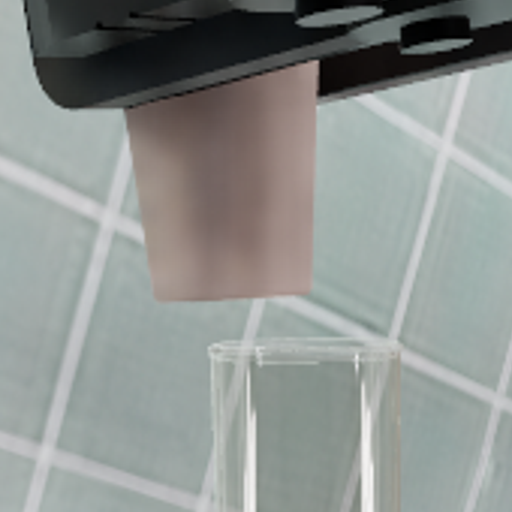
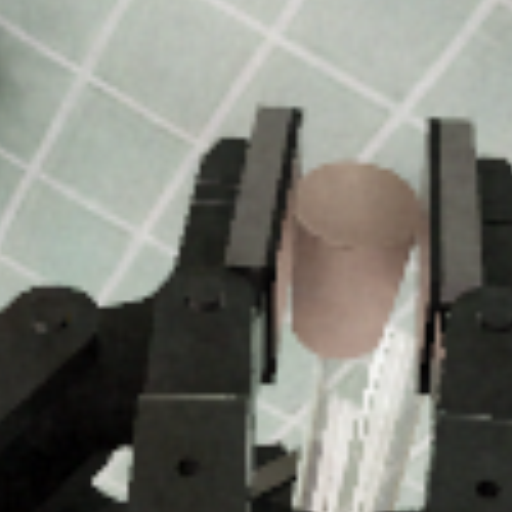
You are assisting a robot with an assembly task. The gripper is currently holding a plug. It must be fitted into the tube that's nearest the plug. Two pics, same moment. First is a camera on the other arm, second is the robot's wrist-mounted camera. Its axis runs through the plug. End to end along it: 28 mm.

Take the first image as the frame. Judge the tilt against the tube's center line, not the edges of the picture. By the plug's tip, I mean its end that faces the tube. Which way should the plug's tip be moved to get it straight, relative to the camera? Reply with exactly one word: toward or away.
away
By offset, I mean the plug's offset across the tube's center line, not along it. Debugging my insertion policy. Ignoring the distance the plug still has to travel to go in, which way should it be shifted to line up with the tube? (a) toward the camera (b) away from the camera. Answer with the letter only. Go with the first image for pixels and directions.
b
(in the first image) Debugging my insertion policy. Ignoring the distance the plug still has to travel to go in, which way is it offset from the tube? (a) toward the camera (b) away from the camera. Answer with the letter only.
a
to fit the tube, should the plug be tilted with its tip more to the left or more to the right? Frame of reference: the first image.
left
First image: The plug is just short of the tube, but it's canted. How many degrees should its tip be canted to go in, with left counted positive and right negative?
+2.4°
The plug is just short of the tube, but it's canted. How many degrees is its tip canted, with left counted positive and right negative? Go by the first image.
-2.4°
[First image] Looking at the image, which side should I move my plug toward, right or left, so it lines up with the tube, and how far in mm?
Right, 7.0 mm
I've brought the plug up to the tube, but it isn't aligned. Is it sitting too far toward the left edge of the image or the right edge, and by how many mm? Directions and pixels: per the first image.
The left edge, 7.0 mm
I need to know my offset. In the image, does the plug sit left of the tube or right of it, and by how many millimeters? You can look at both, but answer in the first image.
Left of it, 7.0 mm
